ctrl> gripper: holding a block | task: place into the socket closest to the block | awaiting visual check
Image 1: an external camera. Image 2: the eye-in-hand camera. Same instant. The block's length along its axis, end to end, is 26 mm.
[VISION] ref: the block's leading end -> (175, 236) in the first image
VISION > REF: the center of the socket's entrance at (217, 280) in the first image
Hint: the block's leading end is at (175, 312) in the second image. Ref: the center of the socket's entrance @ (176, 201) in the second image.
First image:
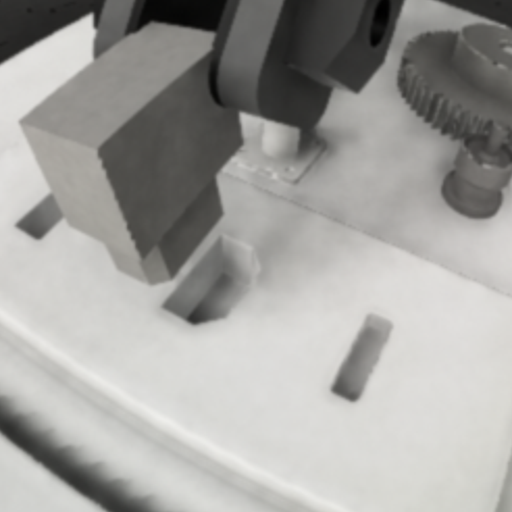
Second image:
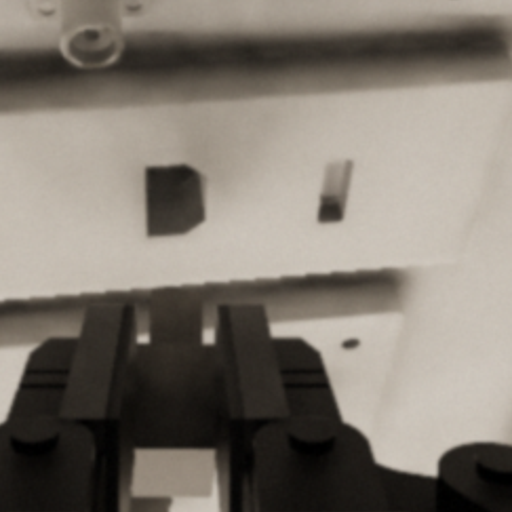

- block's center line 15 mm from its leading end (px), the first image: (148, 152)
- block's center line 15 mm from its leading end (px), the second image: (174, 402)
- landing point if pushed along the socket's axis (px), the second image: (166, 229)
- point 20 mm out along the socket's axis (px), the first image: (214, 191)

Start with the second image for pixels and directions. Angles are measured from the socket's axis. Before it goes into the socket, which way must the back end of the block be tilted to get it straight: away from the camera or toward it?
The back end must be tilted 6° toward the camera.

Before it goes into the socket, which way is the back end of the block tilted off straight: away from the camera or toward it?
The back end is tilted 6° away from the camera.
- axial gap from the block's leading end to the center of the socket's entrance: 16.7 mm

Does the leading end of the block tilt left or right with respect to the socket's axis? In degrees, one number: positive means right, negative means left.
7

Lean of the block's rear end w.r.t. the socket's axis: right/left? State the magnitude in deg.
7° left

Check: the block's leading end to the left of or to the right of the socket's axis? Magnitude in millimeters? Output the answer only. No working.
2.2 mm left

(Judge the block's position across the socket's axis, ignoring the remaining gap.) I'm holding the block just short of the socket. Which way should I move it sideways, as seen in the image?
Right.
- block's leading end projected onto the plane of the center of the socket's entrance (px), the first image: (184, 307)

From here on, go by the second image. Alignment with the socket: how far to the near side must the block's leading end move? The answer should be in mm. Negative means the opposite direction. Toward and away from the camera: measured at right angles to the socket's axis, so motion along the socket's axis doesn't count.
7.3

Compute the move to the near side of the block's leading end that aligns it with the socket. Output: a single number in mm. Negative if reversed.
7.3
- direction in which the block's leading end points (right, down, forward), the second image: [-0.01, -0.79, 0.61]
